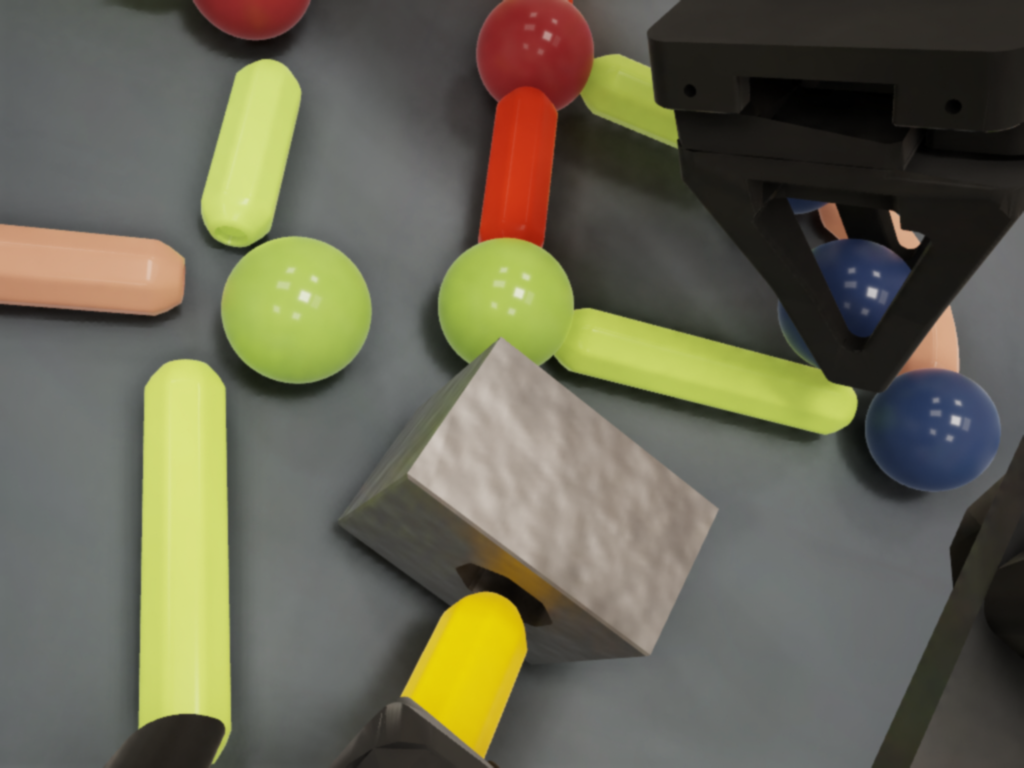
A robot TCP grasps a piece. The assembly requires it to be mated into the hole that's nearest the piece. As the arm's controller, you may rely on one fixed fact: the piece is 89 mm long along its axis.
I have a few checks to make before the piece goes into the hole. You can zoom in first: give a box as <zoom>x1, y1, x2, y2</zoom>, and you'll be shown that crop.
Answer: <zoom>350, 480, 600, 730</zoom>
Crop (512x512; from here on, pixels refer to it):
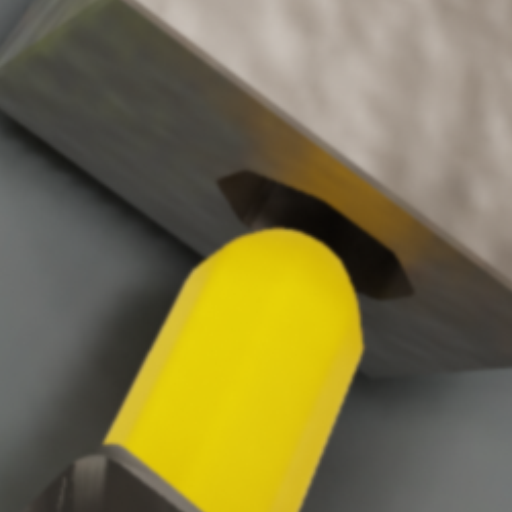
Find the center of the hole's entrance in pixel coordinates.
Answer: [314, 237]
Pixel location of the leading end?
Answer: [297, 265]
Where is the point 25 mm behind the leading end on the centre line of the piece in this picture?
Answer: [205, 467]
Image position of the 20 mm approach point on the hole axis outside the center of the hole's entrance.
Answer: [214, 410]
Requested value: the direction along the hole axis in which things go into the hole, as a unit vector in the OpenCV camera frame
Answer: [0.48, -0.74, 0.47]
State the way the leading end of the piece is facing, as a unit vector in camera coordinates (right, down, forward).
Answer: [0.33, -0.57, 0.76]
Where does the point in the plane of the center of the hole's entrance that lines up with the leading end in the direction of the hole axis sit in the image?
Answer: [311, 241]
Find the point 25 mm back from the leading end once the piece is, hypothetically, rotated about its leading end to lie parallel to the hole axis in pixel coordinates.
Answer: [170, 486]
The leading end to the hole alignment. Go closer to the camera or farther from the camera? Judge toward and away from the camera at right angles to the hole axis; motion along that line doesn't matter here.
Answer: Closer
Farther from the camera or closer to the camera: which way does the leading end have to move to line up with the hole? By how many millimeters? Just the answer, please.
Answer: Closer, 1.9 mm
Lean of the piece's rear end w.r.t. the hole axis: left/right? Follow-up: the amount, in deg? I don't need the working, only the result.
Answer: Right, 4.5°
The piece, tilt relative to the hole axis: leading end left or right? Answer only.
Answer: Left
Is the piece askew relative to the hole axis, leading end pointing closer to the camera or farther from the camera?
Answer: Farther
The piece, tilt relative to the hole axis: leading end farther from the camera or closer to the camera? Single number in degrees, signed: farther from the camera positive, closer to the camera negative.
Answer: 20.5
